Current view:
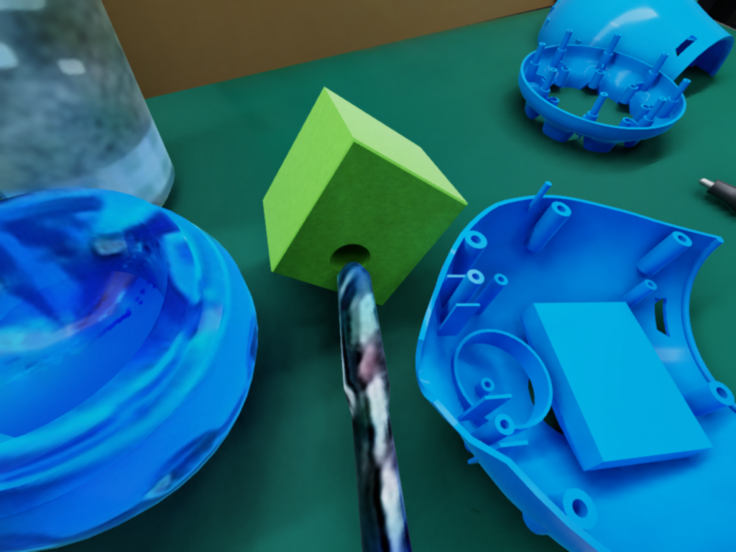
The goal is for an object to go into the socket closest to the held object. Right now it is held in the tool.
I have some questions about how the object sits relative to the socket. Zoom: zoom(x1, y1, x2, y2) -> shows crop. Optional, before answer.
zoom(280, 210, 460, 390)
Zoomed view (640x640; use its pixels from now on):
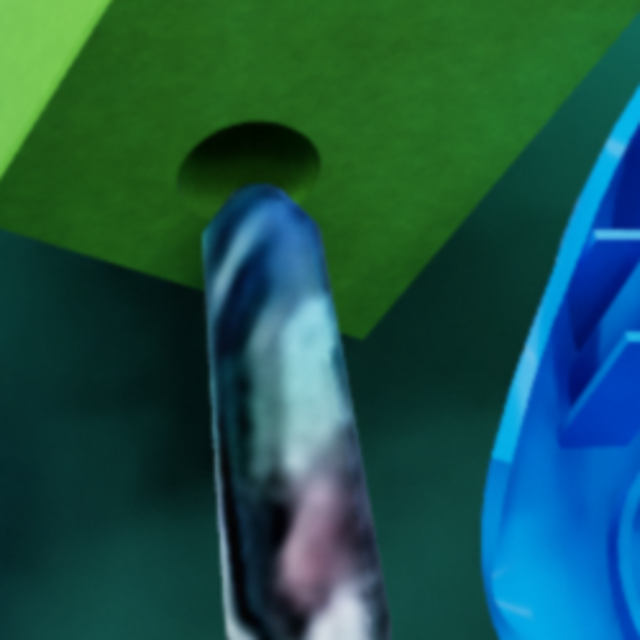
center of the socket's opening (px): (249, 175)
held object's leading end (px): (257, 199)
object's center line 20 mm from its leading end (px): (274, 342)
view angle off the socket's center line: 41 degrees
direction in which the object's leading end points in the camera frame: [-0.11, -0.69, 0.71]
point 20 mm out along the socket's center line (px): (296, 305)
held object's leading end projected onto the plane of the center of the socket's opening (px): (253, 188)
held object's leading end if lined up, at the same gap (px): (253, 186)

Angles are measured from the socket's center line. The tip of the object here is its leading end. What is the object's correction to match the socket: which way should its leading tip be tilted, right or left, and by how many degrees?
Left, 9 degrees
